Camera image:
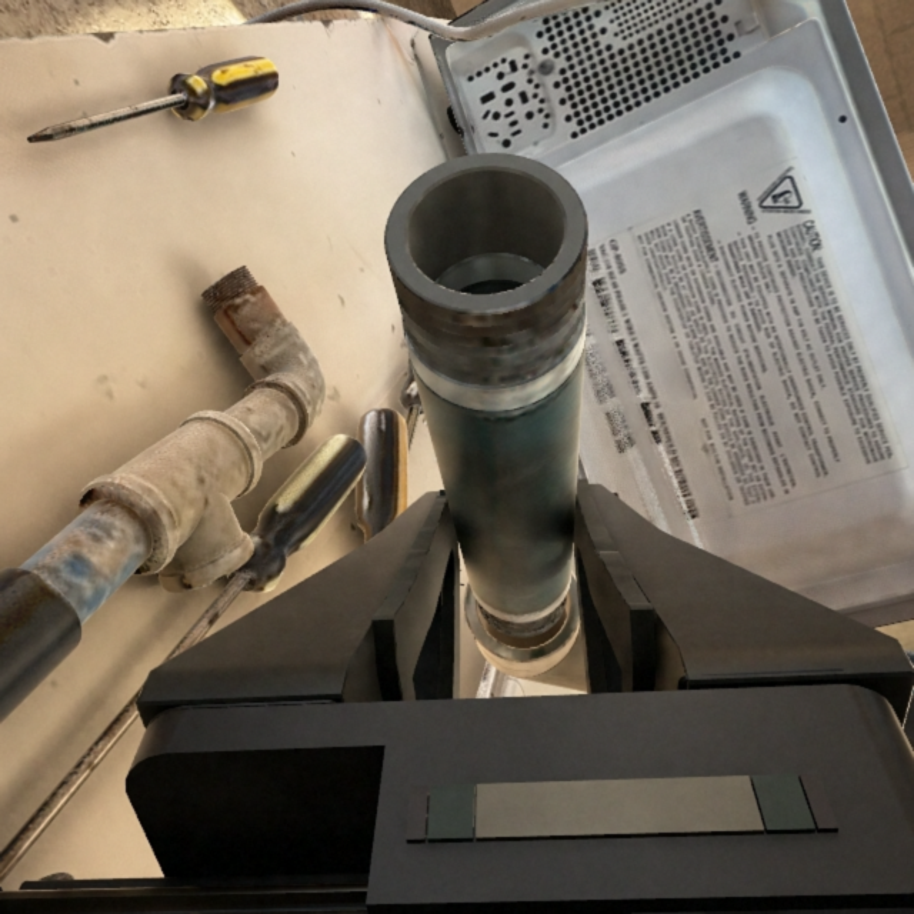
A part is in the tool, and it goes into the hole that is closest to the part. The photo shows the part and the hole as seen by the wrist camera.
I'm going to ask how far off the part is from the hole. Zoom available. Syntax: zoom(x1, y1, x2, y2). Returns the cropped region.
zoom(390, 450, 660, 720)
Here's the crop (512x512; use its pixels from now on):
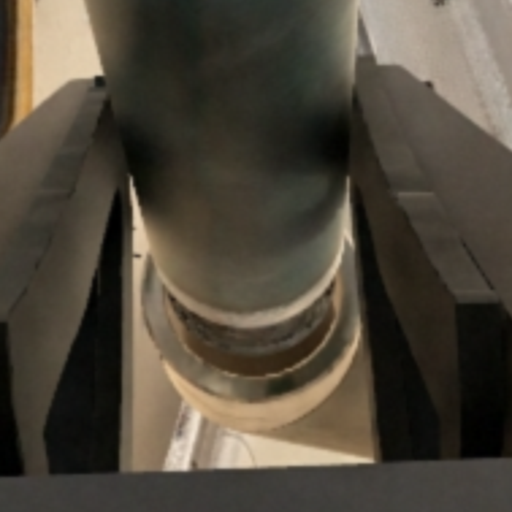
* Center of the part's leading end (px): (250, 272)
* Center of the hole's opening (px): (252, 288)
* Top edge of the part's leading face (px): (248, 191)
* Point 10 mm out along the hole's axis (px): (249, 271)
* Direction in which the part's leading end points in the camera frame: [0.10, 0.44, 0.89]
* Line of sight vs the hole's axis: 11°
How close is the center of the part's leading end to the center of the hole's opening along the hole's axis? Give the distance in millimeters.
Unclear when looking along the axis: probably 0 to 17 mm. A side view would help.
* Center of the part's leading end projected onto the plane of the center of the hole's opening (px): (252, 287)
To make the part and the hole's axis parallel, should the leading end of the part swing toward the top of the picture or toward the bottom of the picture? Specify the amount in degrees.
Up, 5°
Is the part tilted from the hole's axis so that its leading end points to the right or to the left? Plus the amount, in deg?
0°
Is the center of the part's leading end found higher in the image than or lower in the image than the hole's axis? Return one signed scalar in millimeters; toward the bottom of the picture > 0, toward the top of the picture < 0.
0
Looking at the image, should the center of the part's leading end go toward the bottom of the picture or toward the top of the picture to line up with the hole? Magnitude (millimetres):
0 mm
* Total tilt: 5°
